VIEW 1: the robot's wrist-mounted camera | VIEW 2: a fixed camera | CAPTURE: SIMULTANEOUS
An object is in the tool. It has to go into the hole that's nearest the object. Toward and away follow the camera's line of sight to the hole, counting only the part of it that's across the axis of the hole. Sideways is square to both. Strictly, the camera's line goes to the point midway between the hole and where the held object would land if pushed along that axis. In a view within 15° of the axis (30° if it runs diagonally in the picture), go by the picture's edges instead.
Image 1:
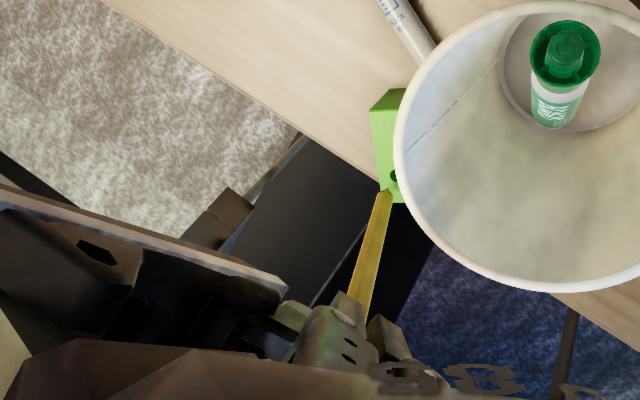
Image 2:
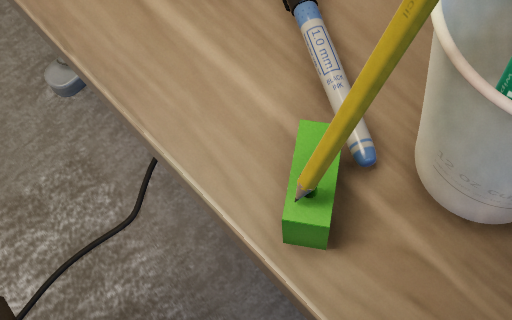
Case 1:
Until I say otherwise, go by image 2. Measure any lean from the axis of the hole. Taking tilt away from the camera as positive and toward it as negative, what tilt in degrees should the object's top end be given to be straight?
-7°
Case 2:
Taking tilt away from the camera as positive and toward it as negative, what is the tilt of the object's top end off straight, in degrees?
+7°
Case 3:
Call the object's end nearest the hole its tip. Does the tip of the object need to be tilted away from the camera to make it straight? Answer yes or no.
yes
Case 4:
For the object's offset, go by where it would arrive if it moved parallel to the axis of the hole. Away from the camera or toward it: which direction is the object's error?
Toward the camera.
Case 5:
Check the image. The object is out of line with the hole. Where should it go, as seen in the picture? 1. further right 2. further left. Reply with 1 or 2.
1
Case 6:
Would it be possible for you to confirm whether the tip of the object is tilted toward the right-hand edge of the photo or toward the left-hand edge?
It is tilted toward the left-hand edge.
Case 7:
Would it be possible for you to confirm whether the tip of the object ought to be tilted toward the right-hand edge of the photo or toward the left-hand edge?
It ought to be tilted toward the right-hand edge.
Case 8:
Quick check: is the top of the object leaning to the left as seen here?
No.
